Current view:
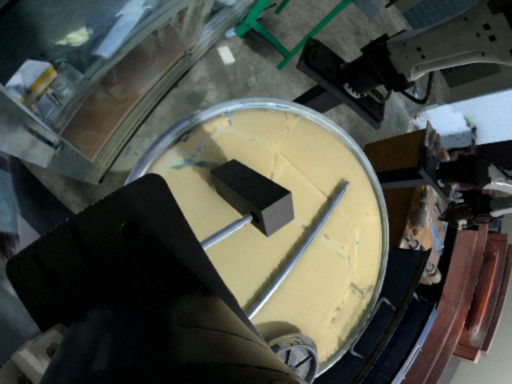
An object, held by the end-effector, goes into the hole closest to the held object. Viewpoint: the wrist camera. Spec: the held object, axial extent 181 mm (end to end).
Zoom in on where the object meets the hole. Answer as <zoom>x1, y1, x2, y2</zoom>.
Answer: <zoom>200, 170, 300, 270</zoom>
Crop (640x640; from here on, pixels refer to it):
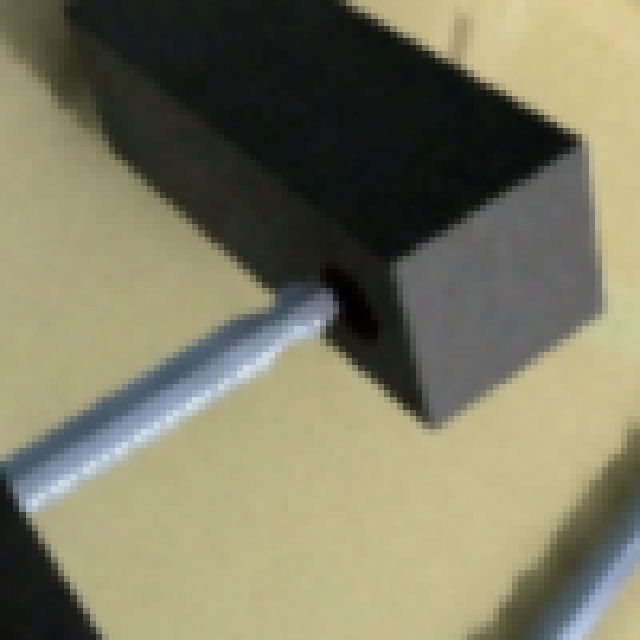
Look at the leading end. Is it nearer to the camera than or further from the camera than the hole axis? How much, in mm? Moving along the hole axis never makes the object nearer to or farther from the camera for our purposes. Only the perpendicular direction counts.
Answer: Can't tell exactly from this view: probably between 10.0 mm nearer and 1.0 mm further. A closer look or another angle would help.
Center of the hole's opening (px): [349, 303]
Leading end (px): [324, 296]
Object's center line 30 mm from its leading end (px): [114, 428]
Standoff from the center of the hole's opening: 3.1 mm
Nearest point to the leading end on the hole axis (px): [329, 316]
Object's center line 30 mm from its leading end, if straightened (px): [113, 427]
